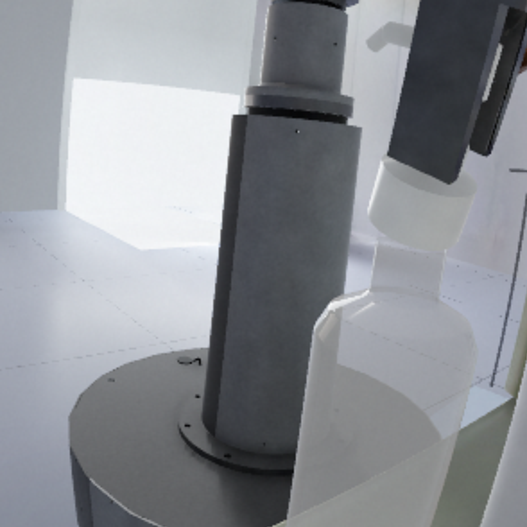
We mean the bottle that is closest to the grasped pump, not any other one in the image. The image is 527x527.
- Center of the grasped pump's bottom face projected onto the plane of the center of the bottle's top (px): (403, 293)
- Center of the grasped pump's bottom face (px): (413, 224)
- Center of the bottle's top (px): (404, 293)
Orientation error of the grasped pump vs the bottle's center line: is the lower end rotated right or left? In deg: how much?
Left, 7°
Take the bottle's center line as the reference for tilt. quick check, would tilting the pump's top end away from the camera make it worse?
no
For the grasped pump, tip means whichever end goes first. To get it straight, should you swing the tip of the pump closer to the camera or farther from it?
closer
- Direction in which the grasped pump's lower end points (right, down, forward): [-0.13, 0.83, 0.54]
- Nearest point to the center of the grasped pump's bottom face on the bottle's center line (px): (414, 224)
